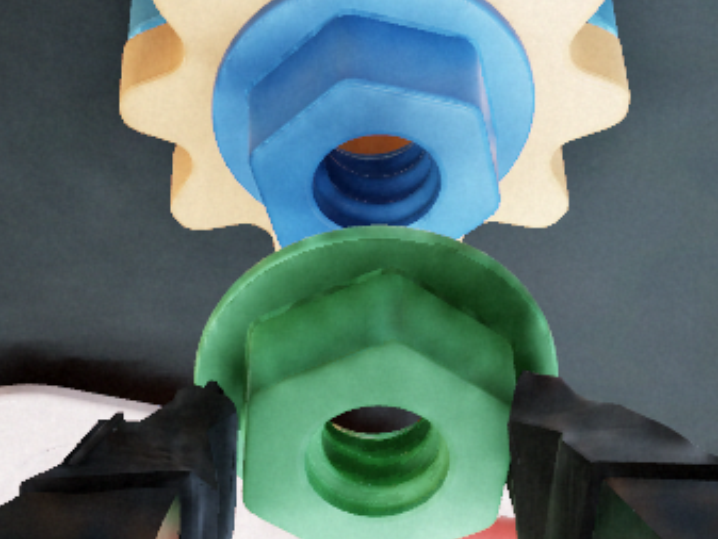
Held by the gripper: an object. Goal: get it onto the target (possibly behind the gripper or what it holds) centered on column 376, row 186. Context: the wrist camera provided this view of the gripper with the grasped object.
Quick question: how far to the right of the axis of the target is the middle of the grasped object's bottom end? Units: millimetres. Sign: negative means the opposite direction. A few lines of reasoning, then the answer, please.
Leading end at (374, 378), target at (376, 186)
Gap along the axis ≈ 23.6 mm
Pushed straight on, it lands at (368, 207)
Its miss has a component of 9.1 px left
Scale that way ≈ 9.72 px/mm
Offset = 9.1 / 9.72 = 0.9 mm
Answer: -0.9
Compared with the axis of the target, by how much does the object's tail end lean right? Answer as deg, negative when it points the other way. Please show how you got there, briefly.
Leading end at (374, 378)
10 mm back along its center line: (376, 445)
If it were straight, that would be at (378, 460)
The difference has a component of 0.8 px left
At about 10.93 px/mm, that's 0.8 / 10.93 = 0.1 mm
Its tail end leans asin(0.1 / 10) = 1° that way, so its leading end points right
Answer: -1
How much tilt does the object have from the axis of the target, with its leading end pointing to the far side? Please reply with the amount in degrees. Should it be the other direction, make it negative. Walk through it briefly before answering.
If it were straight, the object would be seen about 49° from end-on
It's seen about 37° from end-on
Its tail end leans 49 - 37 = 12° to the near side, so its leading end points to the far side
Answer: 12
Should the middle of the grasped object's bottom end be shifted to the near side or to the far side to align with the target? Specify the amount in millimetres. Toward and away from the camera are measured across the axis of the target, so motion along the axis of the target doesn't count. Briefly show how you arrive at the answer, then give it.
Leading end at (374, 378), target at (376, 186)
Gap along the axis ≈ 23.6 mm
Pushed straight on, it lands at (368, 207)
Its miss has a component of 20.0 px to the far side
Scale that way ≈ 7.39 px/mm
Offset = 20.0 / 7.39 = 2.7 mm
Answer: near side, 2.7 mm
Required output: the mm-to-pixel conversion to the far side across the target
7.5
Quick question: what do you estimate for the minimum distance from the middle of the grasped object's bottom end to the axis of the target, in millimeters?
2.9 mm
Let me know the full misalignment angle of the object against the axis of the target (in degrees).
11°
